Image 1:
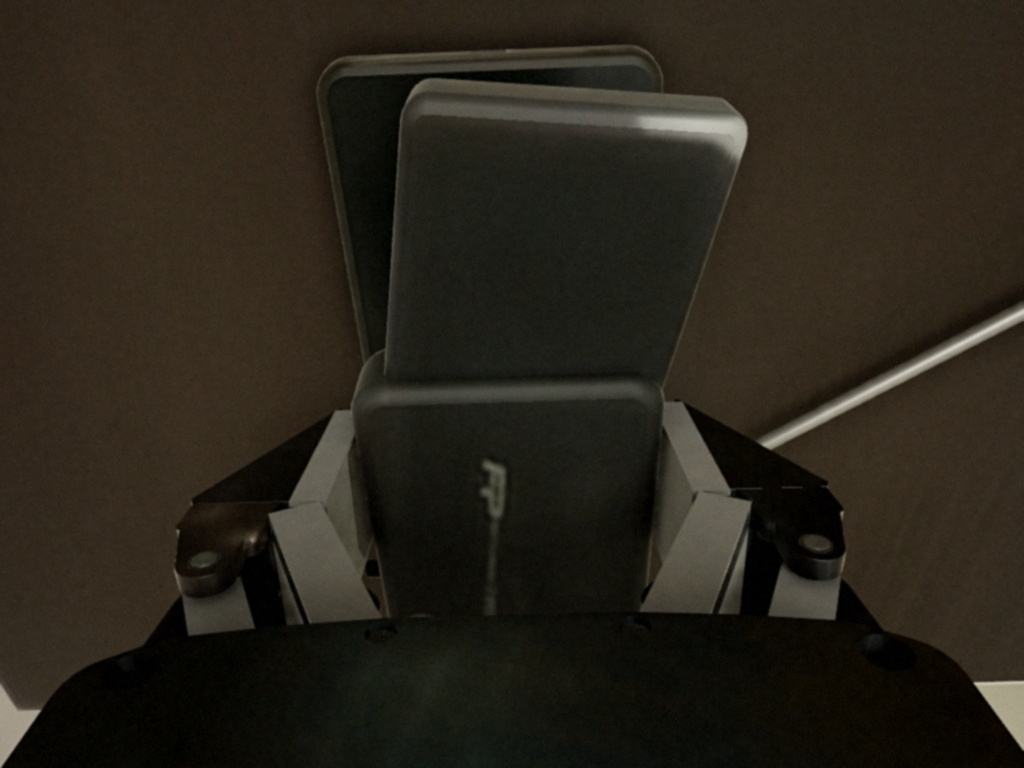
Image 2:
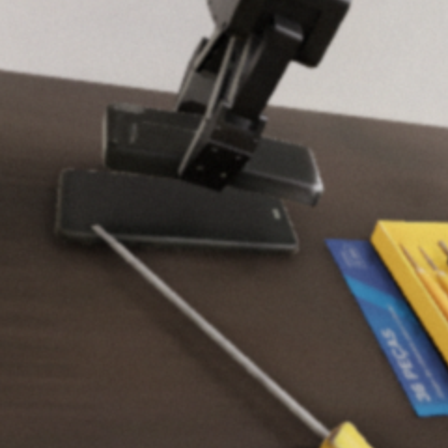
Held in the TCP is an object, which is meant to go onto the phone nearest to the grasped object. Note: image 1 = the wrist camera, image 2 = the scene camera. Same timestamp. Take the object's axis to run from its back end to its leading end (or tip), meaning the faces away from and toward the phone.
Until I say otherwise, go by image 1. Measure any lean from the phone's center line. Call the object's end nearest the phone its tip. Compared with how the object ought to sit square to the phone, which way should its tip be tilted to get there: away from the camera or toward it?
Toward it
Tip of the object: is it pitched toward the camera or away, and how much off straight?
Away, 3°
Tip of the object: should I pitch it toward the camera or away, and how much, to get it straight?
Toward, 3°
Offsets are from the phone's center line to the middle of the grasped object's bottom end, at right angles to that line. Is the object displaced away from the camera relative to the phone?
No
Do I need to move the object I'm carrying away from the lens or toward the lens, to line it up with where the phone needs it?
I need to move it away from the lens.
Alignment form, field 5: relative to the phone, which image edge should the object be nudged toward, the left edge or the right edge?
Left edge
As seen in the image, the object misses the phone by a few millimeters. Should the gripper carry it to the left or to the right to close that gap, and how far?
To the left, 3.2 mm
